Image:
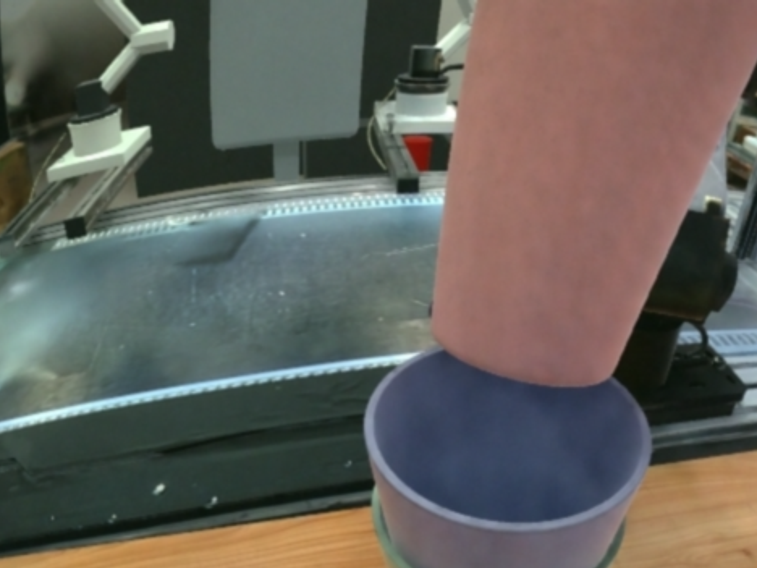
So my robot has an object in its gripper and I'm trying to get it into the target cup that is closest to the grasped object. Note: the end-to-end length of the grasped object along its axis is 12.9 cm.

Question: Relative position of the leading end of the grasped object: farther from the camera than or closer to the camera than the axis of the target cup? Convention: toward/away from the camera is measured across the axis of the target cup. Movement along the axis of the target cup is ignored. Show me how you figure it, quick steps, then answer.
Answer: Bottom at [521, 349], target cup at [509, 418]
Gap along the axis ≈ 8.7 mm
Pushed straight in, it lands at [519, 370]
Its miss has a component of 47.9 px farther from the camera
Scale that way ≈ 1.9 px/mm
Offset = 47.9 / 1.9 = 25.2 mm
Final answer: farther
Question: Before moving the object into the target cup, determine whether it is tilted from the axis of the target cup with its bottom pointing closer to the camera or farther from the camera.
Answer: closer
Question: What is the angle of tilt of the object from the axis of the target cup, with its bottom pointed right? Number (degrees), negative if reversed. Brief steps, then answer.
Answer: Bottom at [521, 349]
50 mm back along its center line: [563, 199]
If it were straight, that would be at [542, 204]
The difference has a component of 20.2 px right
At about 3.42 px/mm, that's 20.2 / 3.42 = 5.9 mm
Its tail end leans asin(5.9 / 50) = 7° that way, so its bottom points left
Final answer: -7
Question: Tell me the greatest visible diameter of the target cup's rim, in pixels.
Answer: 269
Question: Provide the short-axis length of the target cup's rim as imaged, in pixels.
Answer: 177
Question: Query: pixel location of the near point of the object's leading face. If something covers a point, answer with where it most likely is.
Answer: [520, 384]
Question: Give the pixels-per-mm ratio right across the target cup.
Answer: 3.3
